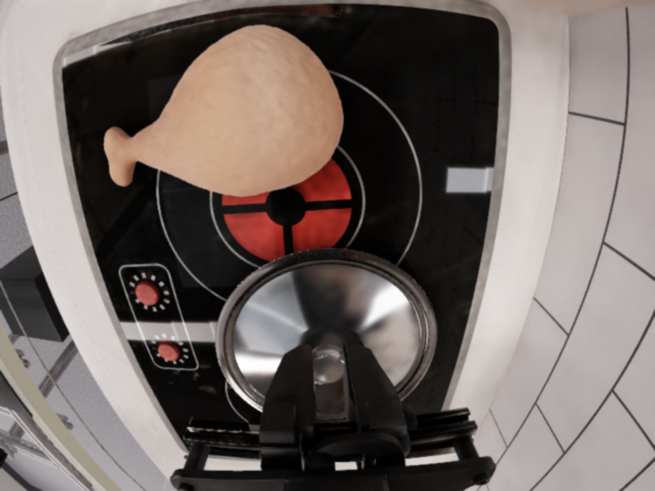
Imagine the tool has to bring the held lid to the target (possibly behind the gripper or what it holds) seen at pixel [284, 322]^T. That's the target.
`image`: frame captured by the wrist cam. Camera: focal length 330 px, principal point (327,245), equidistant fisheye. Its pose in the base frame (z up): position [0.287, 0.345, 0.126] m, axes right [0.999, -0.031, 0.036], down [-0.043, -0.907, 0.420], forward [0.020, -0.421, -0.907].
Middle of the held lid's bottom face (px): (327,350)
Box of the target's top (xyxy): [59, 19, 499, 452]
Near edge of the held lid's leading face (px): (333,260)
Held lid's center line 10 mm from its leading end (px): (328,364)
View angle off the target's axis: 38°
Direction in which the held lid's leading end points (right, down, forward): [-0.05, -0.32, 0.94]
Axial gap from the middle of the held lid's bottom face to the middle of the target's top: 13 mm
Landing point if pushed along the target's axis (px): (326,332)
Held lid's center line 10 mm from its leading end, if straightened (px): (328,366)
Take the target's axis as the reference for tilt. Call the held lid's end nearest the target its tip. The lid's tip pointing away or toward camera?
away
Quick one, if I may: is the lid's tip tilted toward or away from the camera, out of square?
Away
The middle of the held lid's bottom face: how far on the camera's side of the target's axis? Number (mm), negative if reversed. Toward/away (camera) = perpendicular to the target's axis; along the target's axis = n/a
-6
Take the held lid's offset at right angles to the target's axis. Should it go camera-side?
Yes.
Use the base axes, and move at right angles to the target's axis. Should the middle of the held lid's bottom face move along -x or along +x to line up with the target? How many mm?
-x, 19 mm
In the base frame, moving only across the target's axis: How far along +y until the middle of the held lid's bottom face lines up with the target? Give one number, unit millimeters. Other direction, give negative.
+8
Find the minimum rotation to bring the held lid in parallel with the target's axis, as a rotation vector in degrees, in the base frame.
[6, -1, 0]
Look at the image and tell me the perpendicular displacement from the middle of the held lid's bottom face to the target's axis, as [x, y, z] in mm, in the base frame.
[-19.3, 7.6, 0.0]
